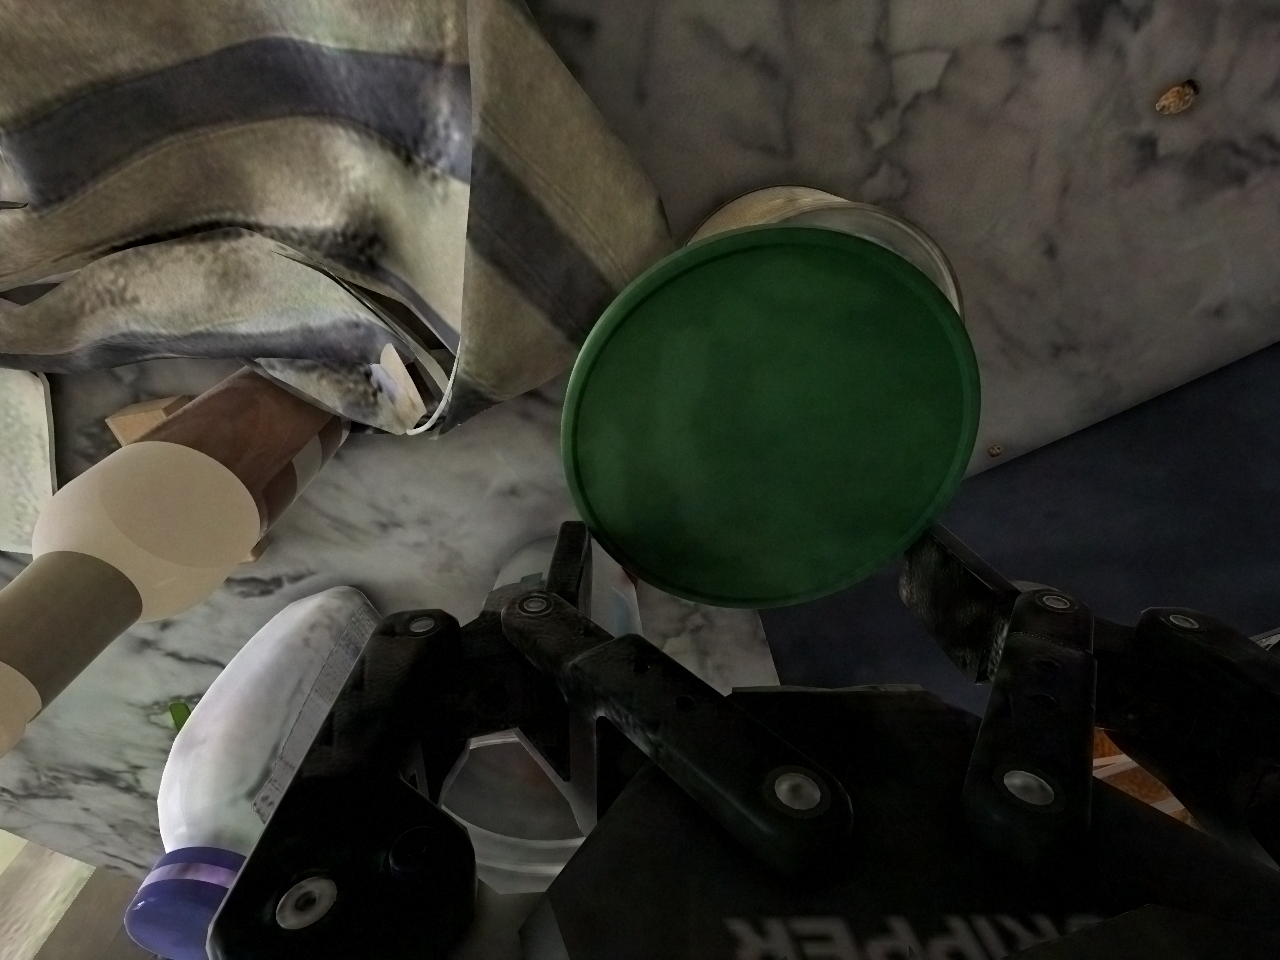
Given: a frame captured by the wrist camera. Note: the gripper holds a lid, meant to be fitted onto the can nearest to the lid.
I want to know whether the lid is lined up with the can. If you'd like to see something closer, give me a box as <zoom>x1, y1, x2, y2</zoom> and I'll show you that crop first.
<zoom>320, 80, 1070, 830</zoom>
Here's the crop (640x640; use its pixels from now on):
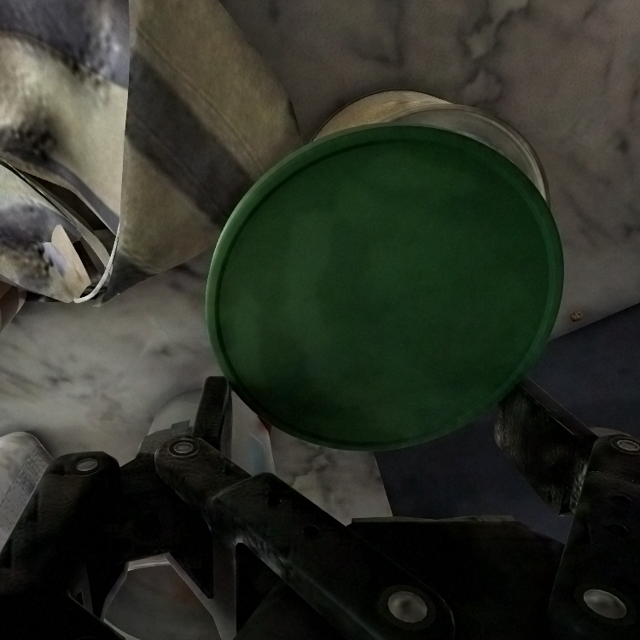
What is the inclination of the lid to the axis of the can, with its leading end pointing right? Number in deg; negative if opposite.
0
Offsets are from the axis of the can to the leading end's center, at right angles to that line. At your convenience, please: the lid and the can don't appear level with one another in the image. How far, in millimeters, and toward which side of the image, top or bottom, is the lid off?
Toward the bottom, 0.8 mm
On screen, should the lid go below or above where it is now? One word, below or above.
above
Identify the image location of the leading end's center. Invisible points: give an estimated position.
(378, 304)
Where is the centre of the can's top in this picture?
(426, 237)
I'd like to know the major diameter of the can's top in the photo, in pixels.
260
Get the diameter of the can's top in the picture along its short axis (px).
221
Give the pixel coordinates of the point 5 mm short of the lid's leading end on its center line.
(381, 312)
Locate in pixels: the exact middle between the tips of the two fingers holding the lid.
(359, 390)
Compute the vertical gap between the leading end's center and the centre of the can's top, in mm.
50.4
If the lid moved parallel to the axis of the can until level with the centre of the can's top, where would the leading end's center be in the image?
(349, 240)
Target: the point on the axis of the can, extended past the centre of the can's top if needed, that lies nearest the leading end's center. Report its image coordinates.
(478, 300)
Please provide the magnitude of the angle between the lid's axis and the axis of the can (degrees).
1
